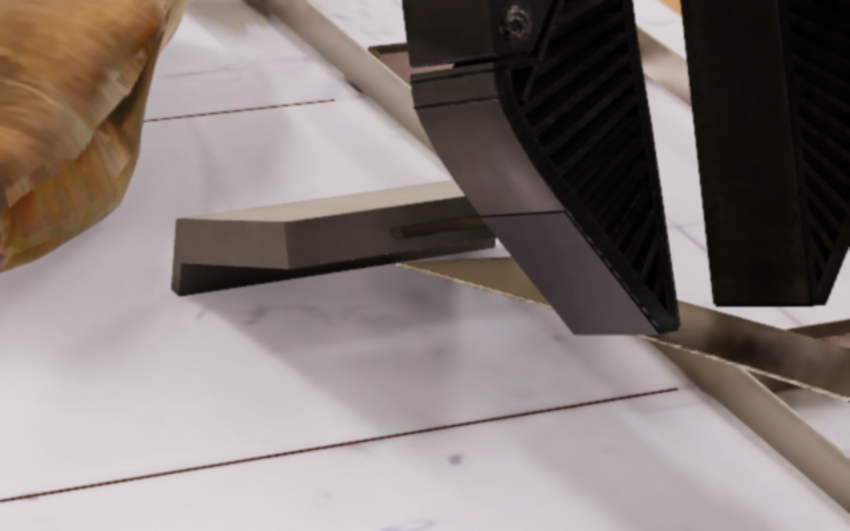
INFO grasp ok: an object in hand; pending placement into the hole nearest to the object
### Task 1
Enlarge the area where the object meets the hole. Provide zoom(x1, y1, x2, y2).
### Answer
zoom(340, 0, 840, 500)
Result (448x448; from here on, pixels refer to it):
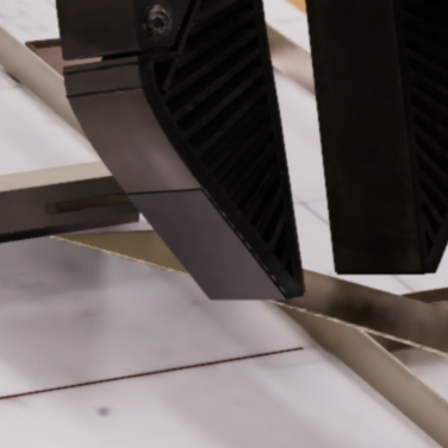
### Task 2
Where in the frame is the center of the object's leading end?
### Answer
x=103, y=234
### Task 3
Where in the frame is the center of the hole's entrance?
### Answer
x=111, y=200
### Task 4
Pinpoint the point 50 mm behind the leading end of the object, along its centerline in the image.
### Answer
x=253, y=277
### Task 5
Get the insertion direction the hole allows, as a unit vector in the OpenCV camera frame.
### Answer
[-0.49, -0.02, 0.87]
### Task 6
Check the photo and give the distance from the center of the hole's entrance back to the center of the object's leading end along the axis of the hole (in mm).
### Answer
4.4 mm
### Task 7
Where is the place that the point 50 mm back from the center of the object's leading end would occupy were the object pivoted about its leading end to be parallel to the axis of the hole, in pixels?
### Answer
x=245, y=240
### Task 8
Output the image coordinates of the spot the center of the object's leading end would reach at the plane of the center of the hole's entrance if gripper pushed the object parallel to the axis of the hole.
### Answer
x=92, y=233
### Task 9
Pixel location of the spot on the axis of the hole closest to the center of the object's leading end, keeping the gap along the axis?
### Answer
x=123, y=200
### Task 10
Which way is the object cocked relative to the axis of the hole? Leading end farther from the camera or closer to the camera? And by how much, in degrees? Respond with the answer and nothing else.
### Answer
Closer, 3°
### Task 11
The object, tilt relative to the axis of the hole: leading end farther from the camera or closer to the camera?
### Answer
Closer
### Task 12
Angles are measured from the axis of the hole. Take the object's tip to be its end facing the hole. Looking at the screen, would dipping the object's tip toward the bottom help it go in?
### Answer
Yes
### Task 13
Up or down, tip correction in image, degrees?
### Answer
Down 7°
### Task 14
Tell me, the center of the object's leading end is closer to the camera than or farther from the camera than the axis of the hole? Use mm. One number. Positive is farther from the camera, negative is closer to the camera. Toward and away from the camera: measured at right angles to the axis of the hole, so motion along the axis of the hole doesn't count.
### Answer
-4.0
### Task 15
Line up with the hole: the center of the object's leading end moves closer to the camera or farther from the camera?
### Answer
Farther
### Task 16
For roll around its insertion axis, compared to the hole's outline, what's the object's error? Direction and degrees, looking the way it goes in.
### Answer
Clockwise 5°
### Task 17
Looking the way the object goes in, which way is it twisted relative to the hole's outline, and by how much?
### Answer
Clockwise, 5°
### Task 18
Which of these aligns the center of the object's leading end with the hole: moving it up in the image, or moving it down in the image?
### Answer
Up
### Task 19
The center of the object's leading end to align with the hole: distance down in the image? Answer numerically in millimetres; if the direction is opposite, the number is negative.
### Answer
-6.6
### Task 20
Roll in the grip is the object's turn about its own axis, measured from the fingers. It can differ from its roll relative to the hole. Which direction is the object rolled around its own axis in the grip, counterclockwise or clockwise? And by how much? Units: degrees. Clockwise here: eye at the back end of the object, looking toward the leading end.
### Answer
Clockwise, 5°
